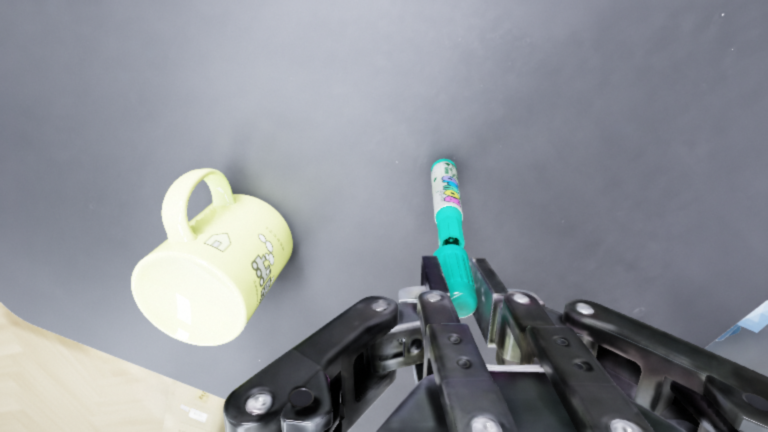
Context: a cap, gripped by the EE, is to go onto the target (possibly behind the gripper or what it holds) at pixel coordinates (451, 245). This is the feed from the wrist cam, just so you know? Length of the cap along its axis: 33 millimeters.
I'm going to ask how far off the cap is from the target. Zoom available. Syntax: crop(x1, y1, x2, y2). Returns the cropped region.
crop(370, 200, 510, 340)
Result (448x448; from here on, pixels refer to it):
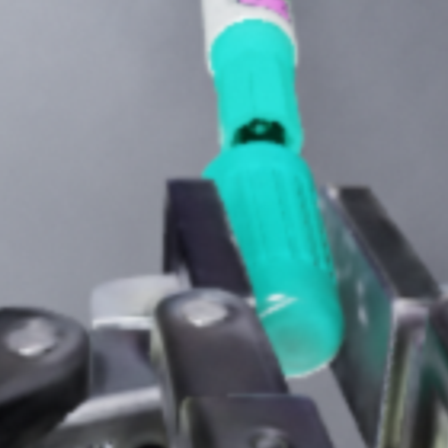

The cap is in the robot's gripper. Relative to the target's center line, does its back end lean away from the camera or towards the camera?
away

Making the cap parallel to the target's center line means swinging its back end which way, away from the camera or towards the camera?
towards

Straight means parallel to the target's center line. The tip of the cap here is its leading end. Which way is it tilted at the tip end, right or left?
left

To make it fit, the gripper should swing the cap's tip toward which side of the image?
Right
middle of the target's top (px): (261, 145)
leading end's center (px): (254, 189)
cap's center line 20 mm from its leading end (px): (273, 276)
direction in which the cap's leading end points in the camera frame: [0.03, -0.49, 0.87]
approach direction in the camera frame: [0.11, -0.45, 0.89]
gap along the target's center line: 12.7 mm
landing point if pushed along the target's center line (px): (250, 145)
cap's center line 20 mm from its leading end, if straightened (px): (262, 270)
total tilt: 5°
